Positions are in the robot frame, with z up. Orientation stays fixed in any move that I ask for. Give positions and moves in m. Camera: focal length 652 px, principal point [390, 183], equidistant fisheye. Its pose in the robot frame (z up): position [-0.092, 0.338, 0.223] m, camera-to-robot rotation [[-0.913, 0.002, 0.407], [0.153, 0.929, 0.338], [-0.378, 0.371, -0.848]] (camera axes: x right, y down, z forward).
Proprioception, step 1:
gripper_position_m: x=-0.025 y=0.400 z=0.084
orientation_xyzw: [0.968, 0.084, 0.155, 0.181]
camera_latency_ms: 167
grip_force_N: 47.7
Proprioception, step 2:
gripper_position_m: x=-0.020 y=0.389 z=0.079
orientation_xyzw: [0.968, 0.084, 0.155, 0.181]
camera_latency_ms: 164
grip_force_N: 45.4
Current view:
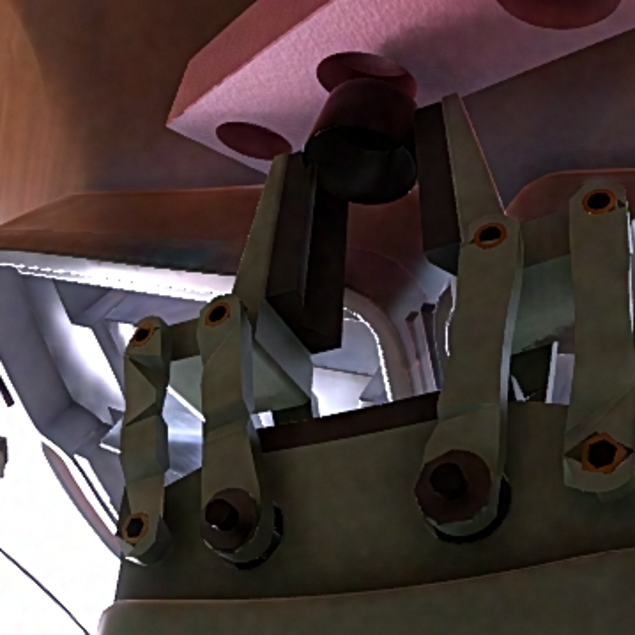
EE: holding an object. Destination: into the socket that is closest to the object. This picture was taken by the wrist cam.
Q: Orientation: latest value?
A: [0.968, 0.084, 0.155, 0.181]
